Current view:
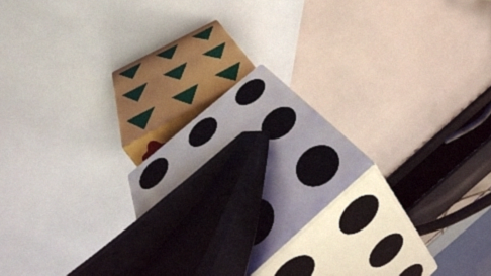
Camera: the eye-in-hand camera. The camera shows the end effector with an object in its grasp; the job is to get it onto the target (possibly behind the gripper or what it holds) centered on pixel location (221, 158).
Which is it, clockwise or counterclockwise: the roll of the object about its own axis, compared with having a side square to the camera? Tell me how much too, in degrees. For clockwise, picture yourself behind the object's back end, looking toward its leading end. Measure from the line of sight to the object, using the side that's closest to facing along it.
9 degrees counterclockwise
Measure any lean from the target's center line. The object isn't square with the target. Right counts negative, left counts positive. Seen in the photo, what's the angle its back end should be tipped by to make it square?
3°
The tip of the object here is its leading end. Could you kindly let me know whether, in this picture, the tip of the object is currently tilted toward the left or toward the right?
The tip is tilted toward the left.
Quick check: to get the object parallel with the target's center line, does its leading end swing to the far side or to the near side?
near side
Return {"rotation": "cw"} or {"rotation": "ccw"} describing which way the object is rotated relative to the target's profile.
{"rotation": "ccw"}
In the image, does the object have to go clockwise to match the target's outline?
Yes.
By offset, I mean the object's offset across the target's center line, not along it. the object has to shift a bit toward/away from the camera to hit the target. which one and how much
away, 7 mm
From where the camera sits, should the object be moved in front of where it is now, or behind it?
behind
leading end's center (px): [239, 162]
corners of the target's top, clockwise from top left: [120, 148], [261, 72], [298, 165], [186, 231]
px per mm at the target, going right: 2.5
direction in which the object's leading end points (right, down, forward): [-0.40, -0.36, 0.84]
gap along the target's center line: 14 mm
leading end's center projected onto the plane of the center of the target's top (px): [227, 139]
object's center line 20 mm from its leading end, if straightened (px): [260, 203]
